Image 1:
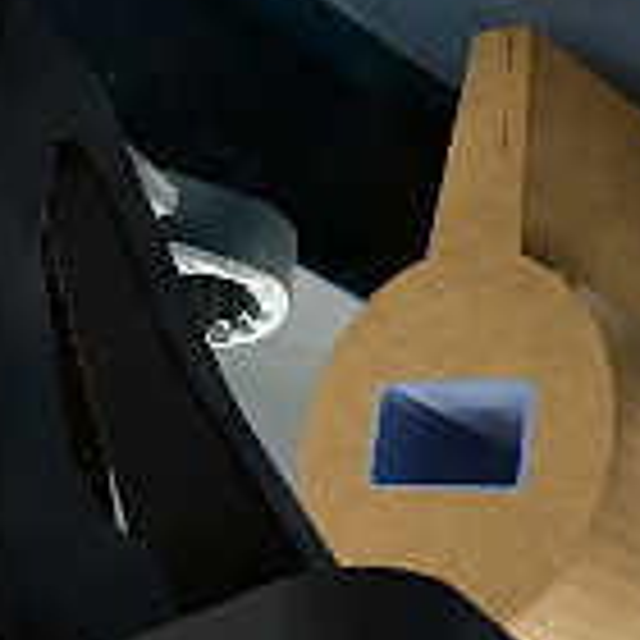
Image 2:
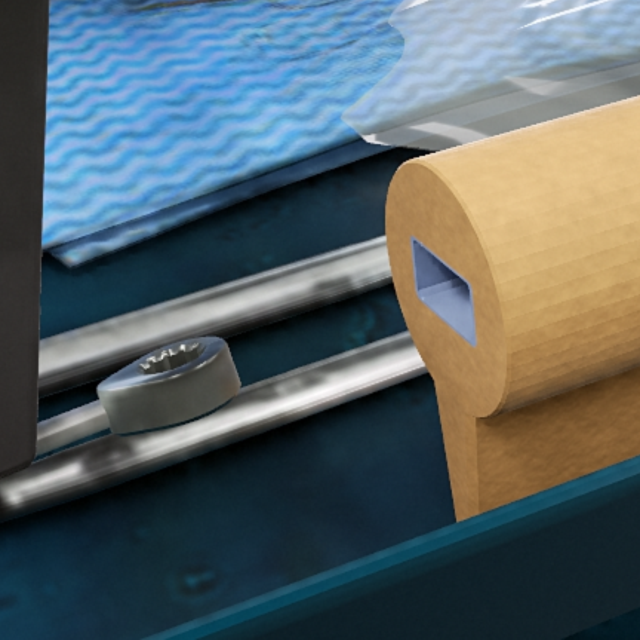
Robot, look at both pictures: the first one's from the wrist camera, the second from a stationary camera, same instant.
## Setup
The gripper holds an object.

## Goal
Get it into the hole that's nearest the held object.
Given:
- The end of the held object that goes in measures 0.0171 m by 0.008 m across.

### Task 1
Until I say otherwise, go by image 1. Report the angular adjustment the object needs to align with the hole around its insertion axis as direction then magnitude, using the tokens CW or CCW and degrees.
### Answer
CW 14
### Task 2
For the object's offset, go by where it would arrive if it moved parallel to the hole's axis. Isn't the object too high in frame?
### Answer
Yes
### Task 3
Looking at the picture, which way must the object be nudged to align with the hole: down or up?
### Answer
Down
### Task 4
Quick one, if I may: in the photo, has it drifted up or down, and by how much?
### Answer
Up, 2.1 mm
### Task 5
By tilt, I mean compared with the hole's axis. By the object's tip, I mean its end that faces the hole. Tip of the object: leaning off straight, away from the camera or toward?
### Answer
Away
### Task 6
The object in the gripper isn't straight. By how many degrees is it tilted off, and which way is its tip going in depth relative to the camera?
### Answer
2°, tip away from the camera
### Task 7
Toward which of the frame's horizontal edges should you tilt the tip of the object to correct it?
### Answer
Toward the top edge
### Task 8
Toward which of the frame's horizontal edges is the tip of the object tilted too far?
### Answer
Toward the bottom edge
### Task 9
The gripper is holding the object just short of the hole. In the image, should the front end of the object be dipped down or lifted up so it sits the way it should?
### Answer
up
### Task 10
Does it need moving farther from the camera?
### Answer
Yes.
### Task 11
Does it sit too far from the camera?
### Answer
No.
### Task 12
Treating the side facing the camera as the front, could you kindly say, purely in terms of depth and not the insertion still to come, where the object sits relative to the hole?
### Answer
In front of it
